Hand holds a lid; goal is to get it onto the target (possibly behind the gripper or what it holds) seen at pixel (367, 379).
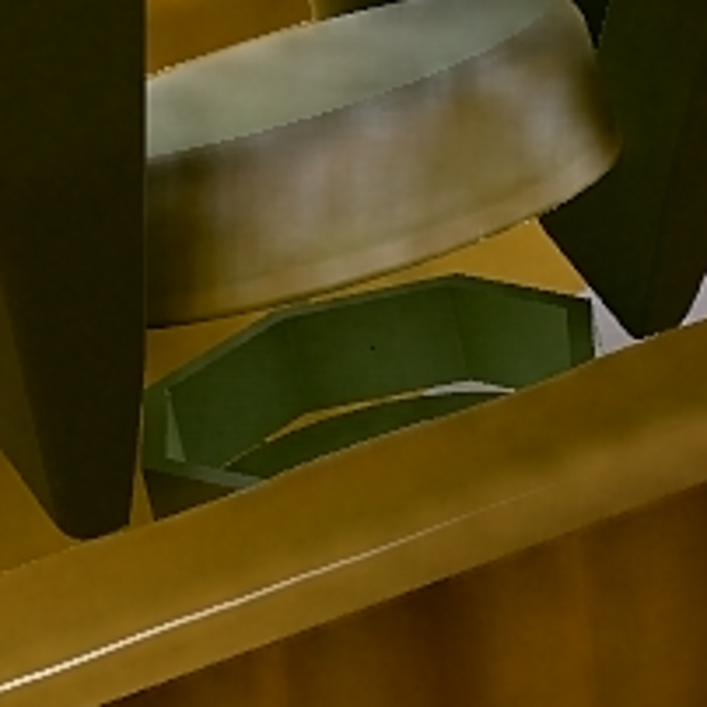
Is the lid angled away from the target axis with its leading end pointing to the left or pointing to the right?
right
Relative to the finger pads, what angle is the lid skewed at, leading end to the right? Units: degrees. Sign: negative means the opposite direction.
0
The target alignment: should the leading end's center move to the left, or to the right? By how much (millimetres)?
left, 0.4 mm
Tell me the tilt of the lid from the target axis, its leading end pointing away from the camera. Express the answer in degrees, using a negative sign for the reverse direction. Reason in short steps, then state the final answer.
If it were straight, the lid would be seen about 68° from end-on
It's seen about 80° from end-on
Its top leans 80 - 68 = 12° further from the camera, so its leading end points nearer to the camera
So: -12
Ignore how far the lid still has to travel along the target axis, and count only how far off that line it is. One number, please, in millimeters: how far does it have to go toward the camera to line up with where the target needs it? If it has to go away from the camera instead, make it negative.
-2.2 mm
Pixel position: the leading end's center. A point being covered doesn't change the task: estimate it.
(340, 233)
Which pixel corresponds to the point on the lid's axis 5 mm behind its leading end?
(314, 147)
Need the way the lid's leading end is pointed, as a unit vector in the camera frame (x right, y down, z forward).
[0.28, 0.94, 0.22]
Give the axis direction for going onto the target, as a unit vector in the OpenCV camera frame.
[0.20, 0.89, 0.41]
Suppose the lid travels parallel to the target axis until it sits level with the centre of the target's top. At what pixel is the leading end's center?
(378, 393)
